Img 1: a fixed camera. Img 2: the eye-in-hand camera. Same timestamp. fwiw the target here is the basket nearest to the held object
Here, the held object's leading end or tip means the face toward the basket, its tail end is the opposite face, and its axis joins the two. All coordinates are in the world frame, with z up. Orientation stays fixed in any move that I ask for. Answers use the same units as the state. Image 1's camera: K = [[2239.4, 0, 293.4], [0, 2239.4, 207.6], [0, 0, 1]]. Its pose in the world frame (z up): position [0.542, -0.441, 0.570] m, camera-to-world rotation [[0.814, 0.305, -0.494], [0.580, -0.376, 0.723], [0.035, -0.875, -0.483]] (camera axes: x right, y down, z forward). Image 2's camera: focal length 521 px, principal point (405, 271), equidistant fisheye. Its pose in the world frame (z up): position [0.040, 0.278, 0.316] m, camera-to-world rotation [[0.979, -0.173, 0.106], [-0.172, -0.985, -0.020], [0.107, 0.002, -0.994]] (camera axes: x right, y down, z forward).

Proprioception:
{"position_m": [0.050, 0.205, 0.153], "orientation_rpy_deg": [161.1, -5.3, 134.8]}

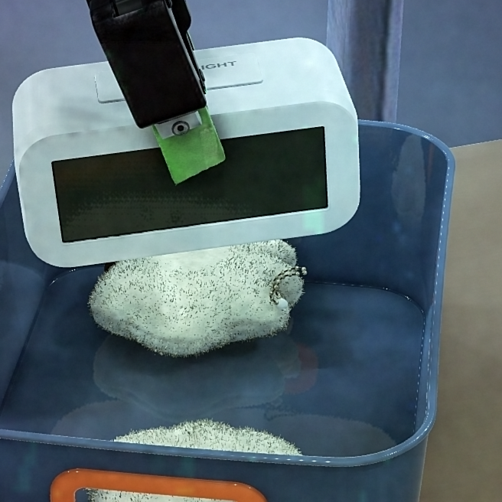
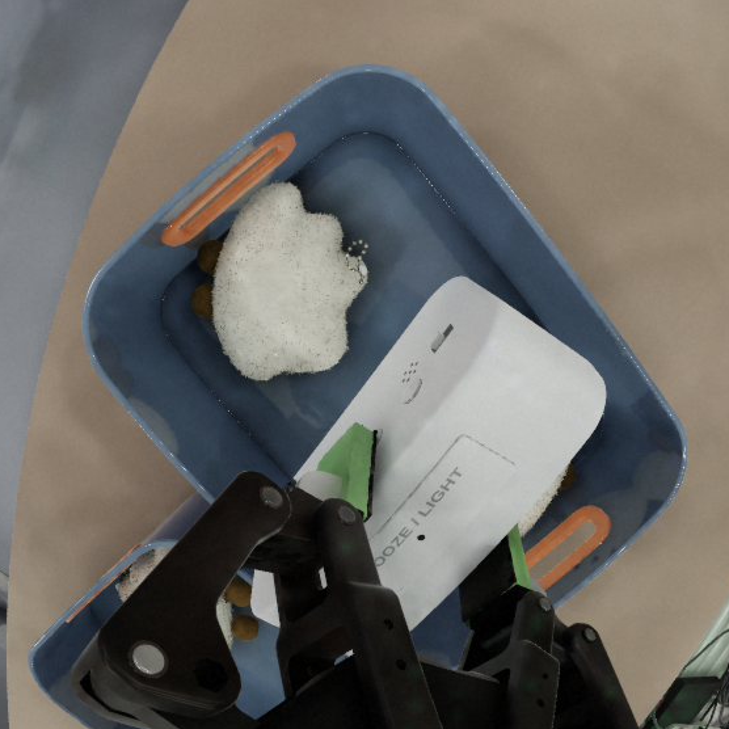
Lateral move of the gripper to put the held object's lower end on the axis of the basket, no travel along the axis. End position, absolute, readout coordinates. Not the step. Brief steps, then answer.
Now at [0.050, 0.205, 0.153]
Move by [0.008, 0.001, 0.000]
x: 0.050 + 0.008 = 0.058
y: 0.205 + 0.001 = 0.206
z: 0.153 + 0.000 = 0.153
Answer: [0.058, 0.206, 0.153]
